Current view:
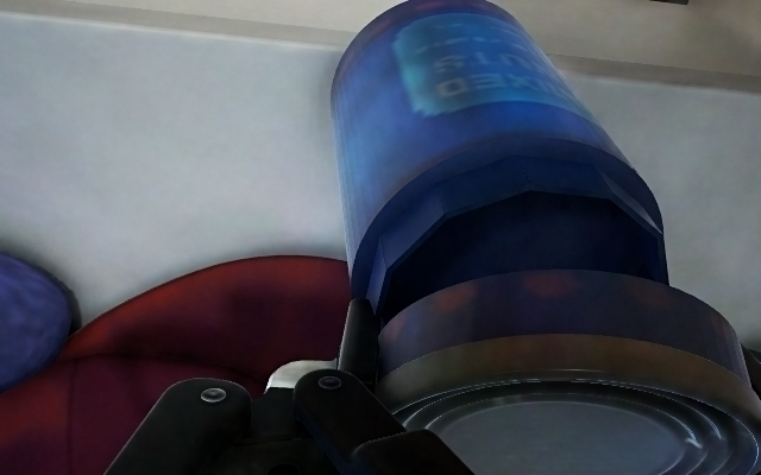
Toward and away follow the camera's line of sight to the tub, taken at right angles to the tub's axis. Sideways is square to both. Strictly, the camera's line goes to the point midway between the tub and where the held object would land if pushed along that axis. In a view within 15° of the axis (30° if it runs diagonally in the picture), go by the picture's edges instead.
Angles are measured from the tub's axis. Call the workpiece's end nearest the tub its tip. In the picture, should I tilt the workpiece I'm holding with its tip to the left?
Yes
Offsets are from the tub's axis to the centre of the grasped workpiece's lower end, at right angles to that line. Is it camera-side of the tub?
No.
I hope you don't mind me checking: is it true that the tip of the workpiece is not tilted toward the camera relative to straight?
No
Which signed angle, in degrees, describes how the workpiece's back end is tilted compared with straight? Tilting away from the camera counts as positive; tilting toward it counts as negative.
+9°
